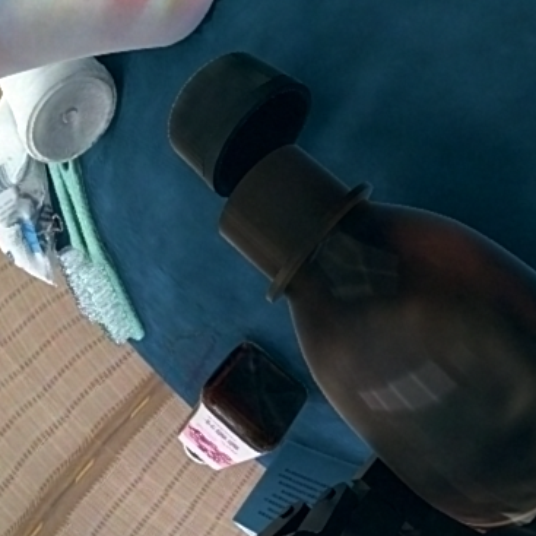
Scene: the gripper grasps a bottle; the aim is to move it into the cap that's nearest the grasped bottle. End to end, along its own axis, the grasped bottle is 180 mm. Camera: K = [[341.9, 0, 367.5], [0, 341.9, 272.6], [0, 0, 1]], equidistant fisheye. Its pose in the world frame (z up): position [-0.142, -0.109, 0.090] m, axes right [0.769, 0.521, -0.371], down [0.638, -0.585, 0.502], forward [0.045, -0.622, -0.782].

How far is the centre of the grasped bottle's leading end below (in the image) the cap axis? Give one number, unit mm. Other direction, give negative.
8.9

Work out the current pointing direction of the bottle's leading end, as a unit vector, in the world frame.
[-1.00, 0.02, -0.01]

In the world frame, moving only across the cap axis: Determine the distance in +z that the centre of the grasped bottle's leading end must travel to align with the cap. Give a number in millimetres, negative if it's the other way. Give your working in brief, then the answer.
Move down in the image ≈ -8.9 mm, along [0.00, -0.81, 0.59]
Move away from the camera ≈ 1.4 mm, along [0.00, -0.59, -0.81]
z: -8.9 × 0.59 + 1.4 × -0.81 = -6.4 mm
Answer: -6.4

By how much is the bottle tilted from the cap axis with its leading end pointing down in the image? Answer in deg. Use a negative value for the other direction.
-1

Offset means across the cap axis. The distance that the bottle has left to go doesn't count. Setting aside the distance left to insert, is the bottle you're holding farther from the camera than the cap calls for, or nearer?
Nearer

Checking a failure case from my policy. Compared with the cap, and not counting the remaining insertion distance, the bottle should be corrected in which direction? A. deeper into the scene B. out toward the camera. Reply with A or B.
A

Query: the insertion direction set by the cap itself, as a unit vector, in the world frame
[-1.00, 0.00, -0.01]

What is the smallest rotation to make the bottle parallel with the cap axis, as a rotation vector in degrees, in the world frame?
[0, 0, 1]
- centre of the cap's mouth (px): (265, 142)
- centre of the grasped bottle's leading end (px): (260, 191)
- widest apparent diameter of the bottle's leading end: 117 px
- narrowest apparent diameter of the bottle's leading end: 39 px
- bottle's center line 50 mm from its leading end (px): (434, 342)
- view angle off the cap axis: 65°
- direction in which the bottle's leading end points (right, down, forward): [-0.75, -0.66, -0.05]
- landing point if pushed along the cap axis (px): (238, 172)
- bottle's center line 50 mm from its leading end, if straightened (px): (438, 339)
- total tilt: 1°
